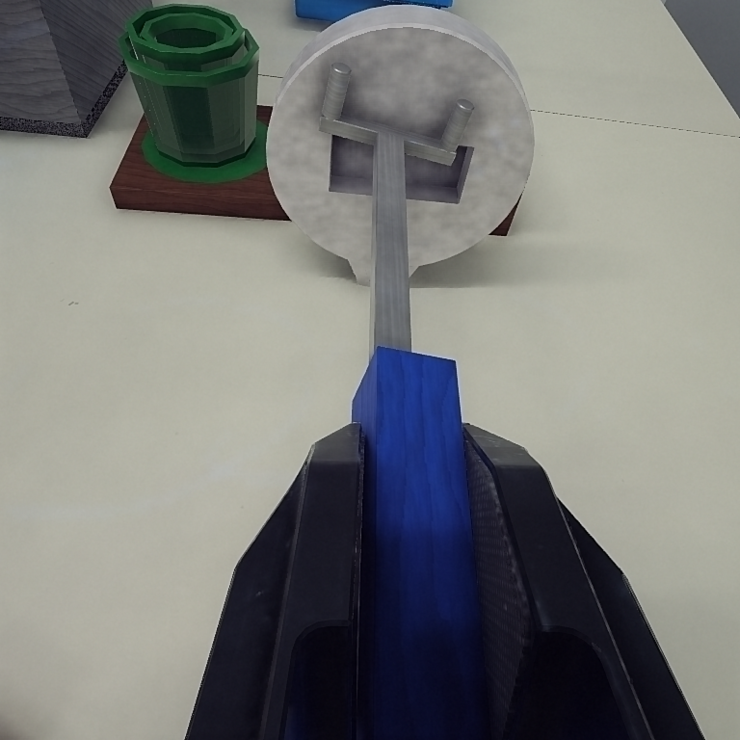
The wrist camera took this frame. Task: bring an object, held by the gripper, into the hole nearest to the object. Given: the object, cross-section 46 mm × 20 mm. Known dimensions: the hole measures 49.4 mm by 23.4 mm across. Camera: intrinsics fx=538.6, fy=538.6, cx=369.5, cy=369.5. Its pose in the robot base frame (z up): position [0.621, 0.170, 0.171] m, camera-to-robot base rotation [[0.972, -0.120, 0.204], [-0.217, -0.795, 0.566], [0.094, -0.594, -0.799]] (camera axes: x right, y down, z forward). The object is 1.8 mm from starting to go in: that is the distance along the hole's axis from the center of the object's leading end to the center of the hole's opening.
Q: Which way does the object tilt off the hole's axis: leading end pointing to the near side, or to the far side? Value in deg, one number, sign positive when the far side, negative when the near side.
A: 0
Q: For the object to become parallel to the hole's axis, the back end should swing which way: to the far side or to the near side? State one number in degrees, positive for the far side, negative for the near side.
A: 0
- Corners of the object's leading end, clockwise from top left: (332, 59), (473, 101), (449, 156), (319, 121)
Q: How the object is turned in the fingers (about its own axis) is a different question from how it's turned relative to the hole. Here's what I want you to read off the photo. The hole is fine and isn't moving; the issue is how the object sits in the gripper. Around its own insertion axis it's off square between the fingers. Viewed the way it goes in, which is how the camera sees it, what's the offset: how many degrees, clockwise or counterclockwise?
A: 15 degrees clockwise
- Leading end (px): (395, 111)
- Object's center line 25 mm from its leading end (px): (396, 155)
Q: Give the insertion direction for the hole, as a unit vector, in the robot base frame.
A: [0.23, 0.97, 0.00]
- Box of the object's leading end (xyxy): [319, 59, 473, 156]
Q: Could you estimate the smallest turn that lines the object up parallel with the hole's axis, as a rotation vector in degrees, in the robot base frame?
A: [0, 0, 0]
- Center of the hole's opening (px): (398, 170)
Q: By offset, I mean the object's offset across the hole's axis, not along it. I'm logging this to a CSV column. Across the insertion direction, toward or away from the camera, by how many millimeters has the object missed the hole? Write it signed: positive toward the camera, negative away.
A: 22.4
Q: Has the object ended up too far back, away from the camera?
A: No
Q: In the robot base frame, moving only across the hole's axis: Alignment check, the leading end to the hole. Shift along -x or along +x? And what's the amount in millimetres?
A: +x, 4.1 mm
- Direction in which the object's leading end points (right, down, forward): [0.02, -0.80, 0.60]
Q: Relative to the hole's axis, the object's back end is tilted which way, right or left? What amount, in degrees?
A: 0°
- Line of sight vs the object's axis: 28°
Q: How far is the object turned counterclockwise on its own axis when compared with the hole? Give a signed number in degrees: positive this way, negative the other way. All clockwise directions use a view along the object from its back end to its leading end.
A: -10
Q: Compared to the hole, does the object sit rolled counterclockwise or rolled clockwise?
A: Clockwise
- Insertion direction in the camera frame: [0.01, -0.80, 0.60]
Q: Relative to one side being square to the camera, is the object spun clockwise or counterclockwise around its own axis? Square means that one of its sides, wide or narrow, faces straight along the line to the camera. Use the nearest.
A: Clockwise
